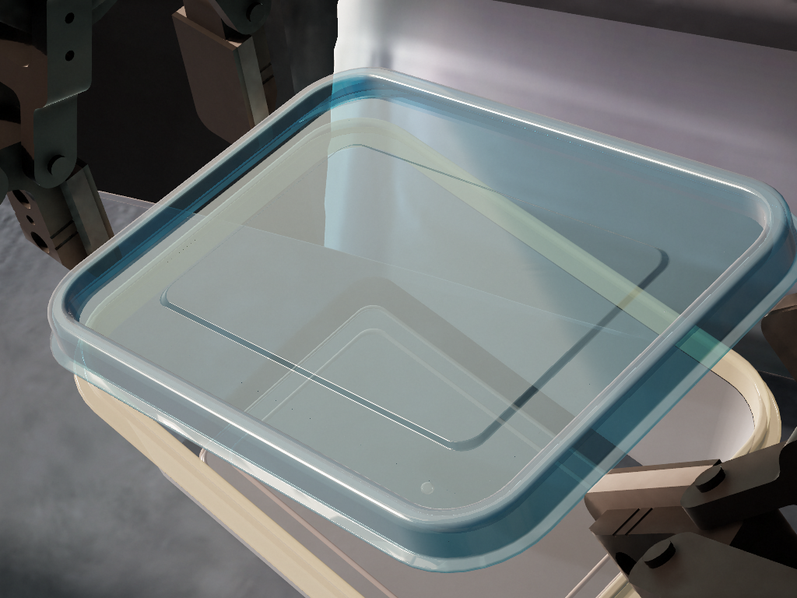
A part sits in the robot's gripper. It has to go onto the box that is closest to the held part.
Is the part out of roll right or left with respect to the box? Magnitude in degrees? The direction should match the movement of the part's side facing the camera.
1 degree right
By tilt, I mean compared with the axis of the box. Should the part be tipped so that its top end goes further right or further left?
right
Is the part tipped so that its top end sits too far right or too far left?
left
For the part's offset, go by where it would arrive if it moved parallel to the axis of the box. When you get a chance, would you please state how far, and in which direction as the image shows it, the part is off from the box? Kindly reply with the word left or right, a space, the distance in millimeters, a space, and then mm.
left 0.7 mm
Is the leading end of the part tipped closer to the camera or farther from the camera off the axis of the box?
closer
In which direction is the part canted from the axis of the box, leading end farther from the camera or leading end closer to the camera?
closer
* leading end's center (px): (405, 290)
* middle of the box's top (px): (416, 369)
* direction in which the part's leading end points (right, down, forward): [0.29, 0.75, 0.60]
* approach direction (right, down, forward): [0.06, 0.59, 0.80]
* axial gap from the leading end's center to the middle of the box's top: 31.0 mm
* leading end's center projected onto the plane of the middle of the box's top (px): (413, 372)
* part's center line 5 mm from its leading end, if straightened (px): (404, 276)
